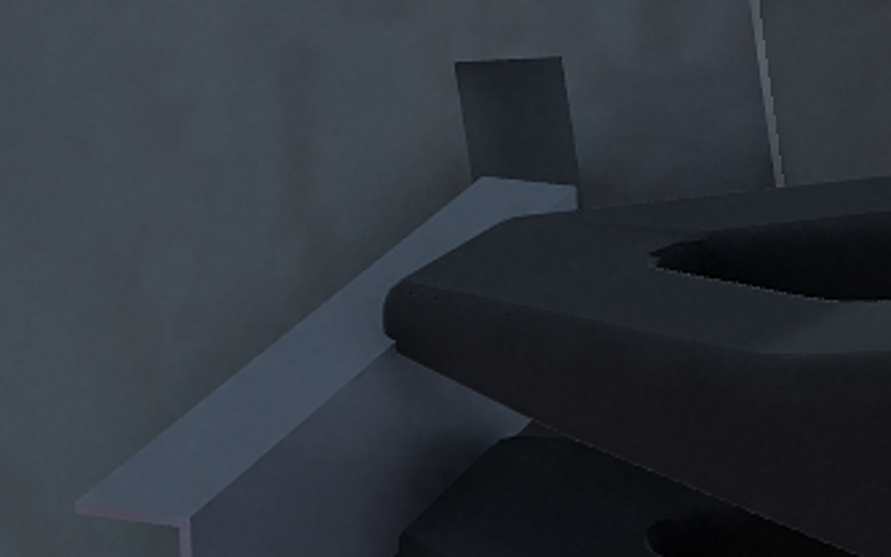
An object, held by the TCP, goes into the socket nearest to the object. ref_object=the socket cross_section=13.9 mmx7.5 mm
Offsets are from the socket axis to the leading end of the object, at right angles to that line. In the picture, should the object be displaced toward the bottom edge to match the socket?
No
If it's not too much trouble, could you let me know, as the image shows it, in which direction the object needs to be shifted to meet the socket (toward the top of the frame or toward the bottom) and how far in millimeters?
Toward the top of the frame, 6.2 mm
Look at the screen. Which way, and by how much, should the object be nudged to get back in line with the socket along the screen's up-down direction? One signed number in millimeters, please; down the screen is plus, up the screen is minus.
-6.2 mm
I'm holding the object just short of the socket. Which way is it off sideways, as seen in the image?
Right.
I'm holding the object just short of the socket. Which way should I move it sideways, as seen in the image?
Left.
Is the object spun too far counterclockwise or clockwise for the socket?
Clockwise
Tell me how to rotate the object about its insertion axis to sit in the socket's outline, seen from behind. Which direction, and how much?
Counterclockwise, 8 degrees
